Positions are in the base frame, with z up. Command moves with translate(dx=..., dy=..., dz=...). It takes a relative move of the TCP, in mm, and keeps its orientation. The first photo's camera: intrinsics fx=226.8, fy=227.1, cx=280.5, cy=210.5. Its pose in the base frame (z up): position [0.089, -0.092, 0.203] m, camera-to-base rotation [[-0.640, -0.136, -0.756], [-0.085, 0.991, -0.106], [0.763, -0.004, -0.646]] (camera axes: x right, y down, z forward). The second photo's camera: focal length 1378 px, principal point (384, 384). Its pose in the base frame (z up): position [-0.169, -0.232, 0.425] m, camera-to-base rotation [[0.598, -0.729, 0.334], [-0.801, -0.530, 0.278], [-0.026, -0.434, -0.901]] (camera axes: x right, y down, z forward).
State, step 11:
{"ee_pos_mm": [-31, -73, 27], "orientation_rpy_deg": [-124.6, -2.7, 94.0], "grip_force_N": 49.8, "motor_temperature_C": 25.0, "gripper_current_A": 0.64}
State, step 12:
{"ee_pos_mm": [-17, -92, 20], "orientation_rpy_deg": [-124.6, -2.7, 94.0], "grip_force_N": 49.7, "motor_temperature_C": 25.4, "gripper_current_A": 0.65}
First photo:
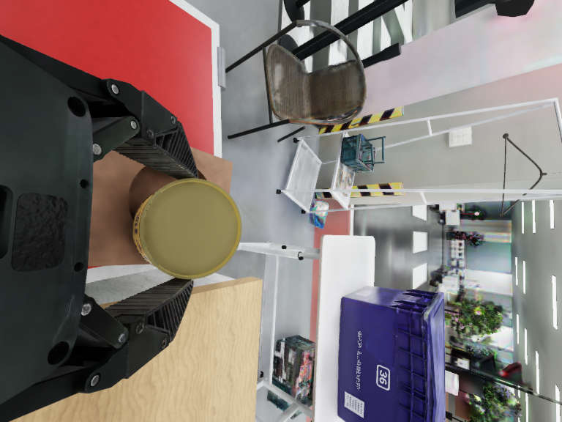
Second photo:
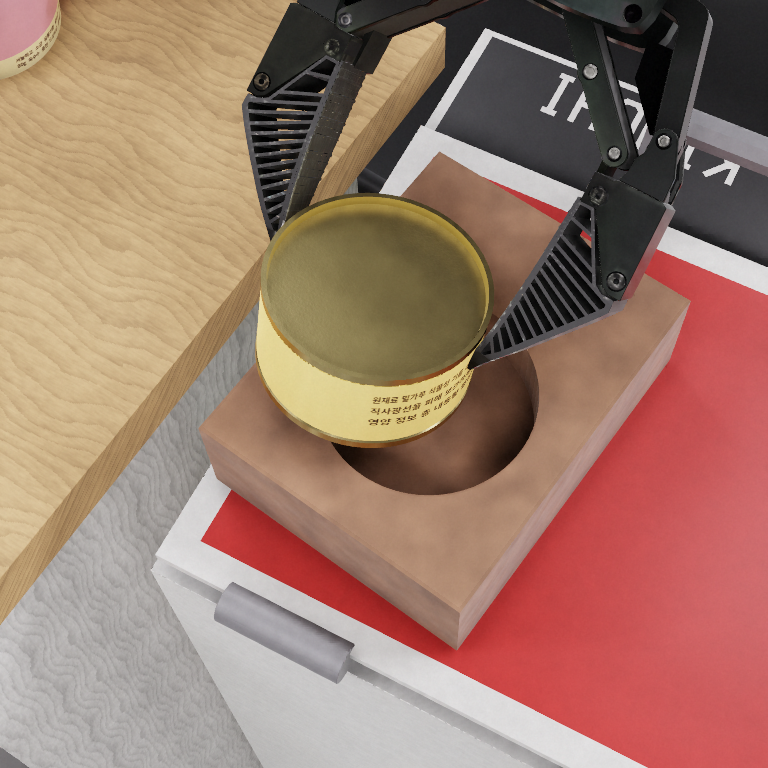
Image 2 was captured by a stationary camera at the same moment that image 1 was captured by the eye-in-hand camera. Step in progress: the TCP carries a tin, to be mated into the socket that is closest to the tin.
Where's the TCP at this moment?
[-17, -92, 20]
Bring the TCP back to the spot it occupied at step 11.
translate(dx=-14, dy=19, dz=7)
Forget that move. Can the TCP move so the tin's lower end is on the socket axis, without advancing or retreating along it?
translate(dx=4, dy=-24, dz=0)
